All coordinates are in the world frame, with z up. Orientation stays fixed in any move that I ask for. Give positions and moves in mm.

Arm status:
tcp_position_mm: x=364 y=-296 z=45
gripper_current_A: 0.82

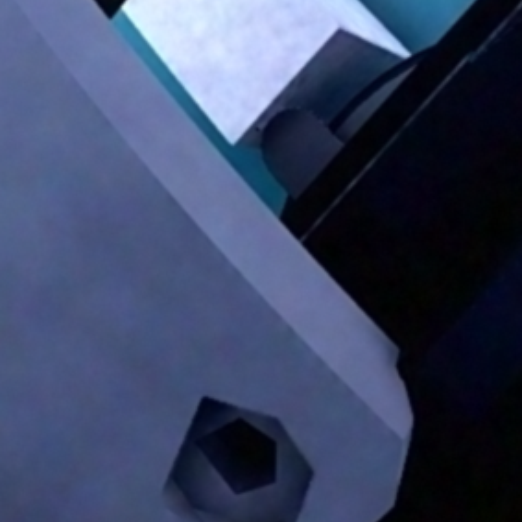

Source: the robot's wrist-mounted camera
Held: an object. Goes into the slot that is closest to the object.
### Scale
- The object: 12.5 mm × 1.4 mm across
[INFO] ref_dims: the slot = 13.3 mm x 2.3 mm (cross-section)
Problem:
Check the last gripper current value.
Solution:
0.82 A
